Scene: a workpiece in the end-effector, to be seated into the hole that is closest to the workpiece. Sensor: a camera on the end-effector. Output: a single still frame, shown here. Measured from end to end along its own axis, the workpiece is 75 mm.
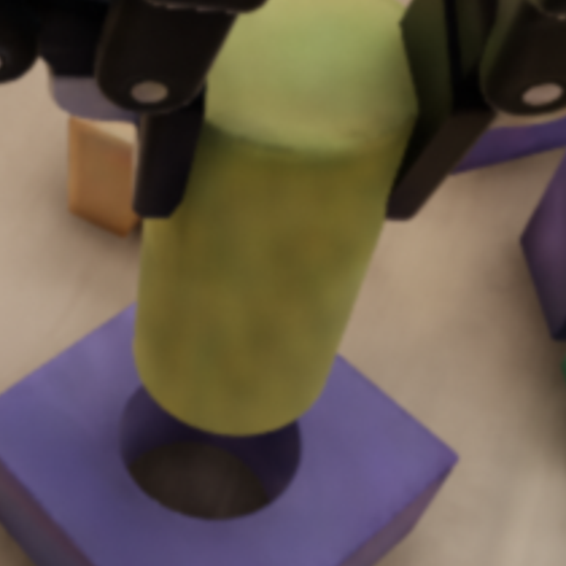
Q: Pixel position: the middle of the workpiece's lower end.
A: (230, 351)
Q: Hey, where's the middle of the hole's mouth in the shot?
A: (209, 436)
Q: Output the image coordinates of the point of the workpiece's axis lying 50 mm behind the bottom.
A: (269, 177)
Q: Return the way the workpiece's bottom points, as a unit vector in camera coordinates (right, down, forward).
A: [0.01, 0.57, 0.82]
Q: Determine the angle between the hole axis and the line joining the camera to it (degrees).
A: 31 deg
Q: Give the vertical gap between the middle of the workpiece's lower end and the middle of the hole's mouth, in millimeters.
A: 27 mm
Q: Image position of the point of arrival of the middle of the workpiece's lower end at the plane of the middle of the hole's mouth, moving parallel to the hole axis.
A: (214, 421)
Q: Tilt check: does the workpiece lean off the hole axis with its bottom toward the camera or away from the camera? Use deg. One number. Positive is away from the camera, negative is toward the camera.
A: 1
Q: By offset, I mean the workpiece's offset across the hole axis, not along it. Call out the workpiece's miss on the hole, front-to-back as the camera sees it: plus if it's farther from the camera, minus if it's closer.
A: +4 mm
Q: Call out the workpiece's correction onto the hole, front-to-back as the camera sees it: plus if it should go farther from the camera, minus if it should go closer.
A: -4 mm
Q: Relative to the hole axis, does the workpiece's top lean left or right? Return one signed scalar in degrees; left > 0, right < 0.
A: 0
